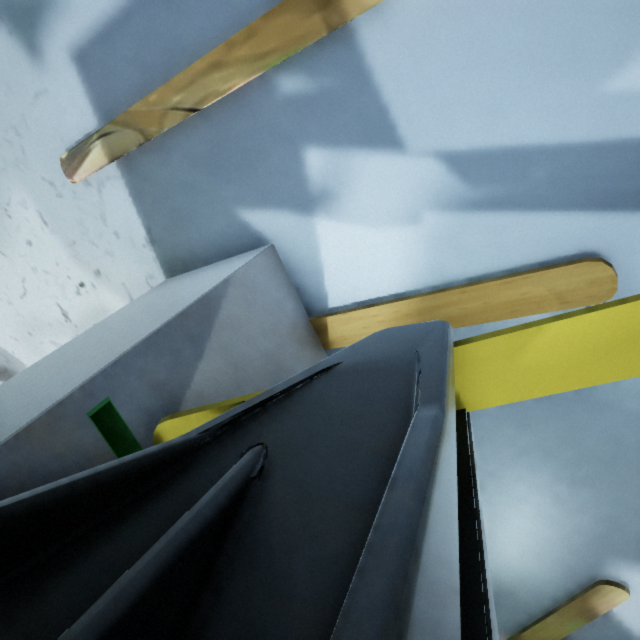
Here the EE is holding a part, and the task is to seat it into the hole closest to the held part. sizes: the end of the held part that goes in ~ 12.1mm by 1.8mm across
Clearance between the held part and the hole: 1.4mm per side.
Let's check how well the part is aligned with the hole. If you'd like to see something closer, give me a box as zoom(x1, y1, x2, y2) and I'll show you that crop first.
zoom(100, 340, 270, 510)
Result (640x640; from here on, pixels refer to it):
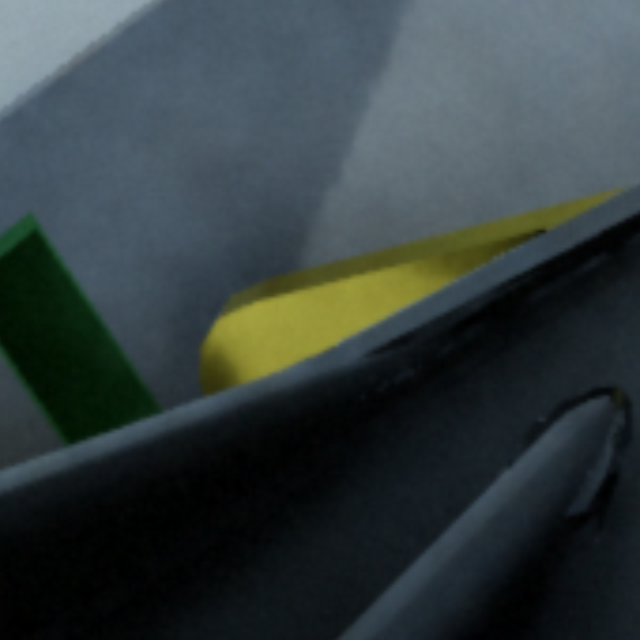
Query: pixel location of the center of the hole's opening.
[83, 380]
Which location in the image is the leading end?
[220, 408]
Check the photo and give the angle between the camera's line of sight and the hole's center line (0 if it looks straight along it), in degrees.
32.7
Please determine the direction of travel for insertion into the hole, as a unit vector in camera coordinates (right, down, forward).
[-0.81, 0.17, 0.57]
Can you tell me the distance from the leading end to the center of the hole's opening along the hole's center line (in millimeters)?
3.7
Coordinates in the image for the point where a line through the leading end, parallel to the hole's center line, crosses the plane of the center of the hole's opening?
[174, 409]
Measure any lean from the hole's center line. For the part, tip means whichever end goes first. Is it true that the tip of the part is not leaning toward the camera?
No
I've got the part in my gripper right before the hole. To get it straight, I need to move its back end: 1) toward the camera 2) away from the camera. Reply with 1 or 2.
1
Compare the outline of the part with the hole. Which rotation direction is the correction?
Clockwise
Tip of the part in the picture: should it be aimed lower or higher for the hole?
higher
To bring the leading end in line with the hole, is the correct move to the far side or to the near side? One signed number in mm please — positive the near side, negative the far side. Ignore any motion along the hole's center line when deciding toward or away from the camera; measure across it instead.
5.2
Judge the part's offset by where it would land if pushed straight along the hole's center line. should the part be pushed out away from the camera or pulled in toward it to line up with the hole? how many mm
pulled in toward the camera, 5.2 mm
